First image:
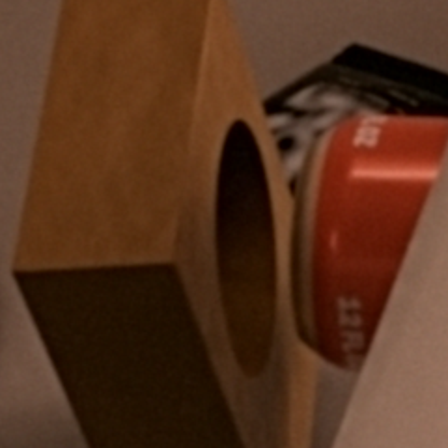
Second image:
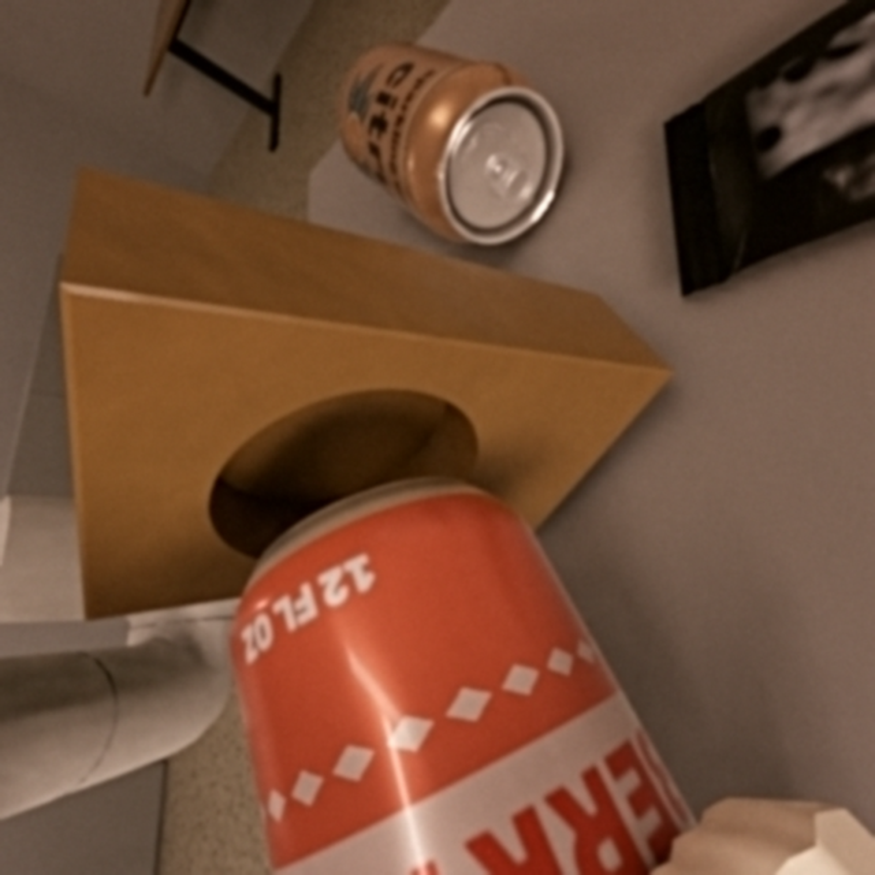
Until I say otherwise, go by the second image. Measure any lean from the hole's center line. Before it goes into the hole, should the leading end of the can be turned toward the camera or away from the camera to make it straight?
away
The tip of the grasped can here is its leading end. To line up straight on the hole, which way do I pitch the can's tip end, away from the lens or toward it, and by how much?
Away from the lens, 6°
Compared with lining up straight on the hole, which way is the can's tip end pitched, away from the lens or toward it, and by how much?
Toward the lens, 6°
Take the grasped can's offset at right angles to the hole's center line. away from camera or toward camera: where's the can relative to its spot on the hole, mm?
toward camera, 1.2 mm
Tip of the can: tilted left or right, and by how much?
Left by 2°
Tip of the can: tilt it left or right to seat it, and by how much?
Right by 2°
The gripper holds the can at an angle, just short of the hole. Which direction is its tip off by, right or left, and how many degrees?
Left, 2 degrees
